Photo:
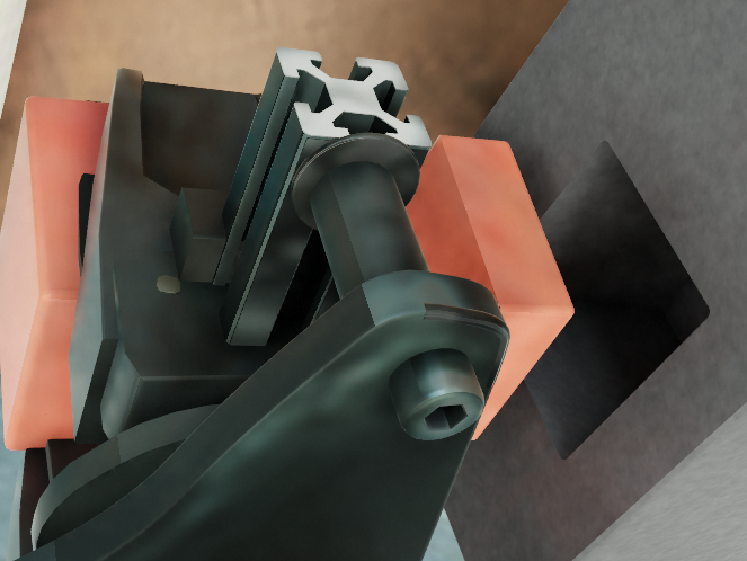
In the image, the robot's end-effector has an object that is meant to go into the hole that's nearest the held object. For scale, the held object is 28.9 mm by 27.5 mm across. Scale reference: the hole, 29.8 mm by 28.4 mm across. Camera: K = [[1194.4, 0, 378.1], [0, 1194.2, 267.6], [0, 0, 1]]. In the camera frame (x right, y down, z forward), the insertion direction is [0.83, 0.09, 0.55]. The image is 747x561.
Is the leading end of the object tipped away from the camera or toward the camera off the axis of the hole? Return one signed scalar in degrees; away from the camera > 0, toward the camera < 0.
-9
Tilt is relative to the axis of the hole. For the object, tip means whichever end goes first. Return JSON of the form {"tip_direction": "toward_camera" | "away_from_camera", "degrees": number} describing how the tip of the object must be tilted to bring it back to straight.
{"tip_direction": "away_from_camera", "degrees": 9}
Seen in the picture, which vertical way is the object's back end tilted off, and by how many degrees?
Down, 3°
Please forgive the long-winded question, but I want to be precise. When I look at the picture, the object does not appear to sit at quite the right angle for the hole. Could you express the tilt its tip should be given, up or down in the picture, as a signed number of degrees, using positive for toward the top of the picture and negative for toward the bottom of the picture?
-3°
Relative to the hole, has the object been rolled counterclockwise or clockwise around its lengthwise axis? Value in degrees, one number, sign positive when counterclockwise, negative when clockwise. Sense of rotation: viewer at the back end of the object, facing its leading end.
-4
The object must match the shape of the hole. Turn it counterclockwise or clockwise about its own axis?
Counterclockwise
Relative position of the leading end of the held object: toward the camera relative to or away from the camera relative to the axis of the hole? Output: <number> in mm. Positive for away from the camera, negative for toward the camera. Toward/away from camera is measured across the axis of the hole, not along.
9.8
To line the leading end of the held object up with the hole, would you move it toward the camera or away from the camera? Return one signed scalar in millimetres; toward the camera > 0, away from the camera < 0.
9.8
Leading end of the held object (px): [493, 293]
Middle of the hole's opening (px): [584, 300]
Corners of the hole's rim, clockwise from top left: [605, 137], [712, 313], [562, 462], [482, 291]
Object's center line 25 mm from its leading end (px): [312, 286]
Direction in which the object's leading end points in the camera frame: [0.91, 0.04, 0.41]
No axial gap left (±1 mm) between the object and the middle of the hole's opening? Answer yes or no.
No
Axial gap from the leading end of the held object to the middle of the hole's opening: 6.7 mm
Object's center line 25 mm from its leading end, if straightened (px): [328, 276]
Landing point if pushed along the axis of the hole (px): [532, 296]
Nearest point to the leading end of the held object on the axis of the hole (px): [543, 296]
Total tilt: 10°
